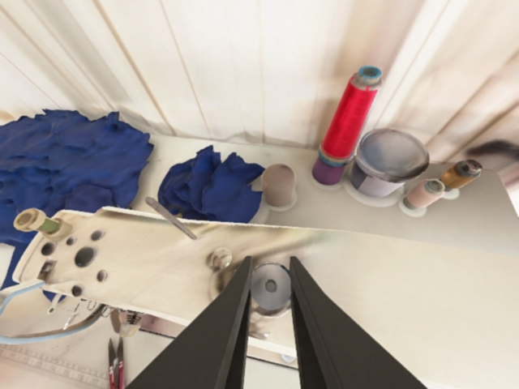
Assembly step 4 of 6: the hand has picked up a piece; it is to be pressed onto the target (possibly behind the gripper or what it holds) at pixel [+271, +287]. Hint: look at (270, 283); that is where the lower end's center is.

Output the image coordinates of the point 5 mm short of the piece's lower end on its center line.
(270, 285)

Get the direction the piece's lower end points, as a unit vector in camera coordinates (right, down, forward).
[0.03, 0.29, 0.96]

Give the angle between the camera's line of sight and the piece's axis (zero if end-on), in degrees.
7

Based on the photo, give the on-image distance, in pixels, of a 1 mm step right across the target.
1.5

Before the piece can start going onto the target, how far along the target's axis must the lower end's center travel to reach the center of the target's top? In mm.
Can't tell exactly from nearly end-on: roughly 24 to 40 mm. A look from the side would help.

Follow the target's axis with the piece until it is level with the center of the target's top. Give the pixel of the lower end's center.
(270, 287)

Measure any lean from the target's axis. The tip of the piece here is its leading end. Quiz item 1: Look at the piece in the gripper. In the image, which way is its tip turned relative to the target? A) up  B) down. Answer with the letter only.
A
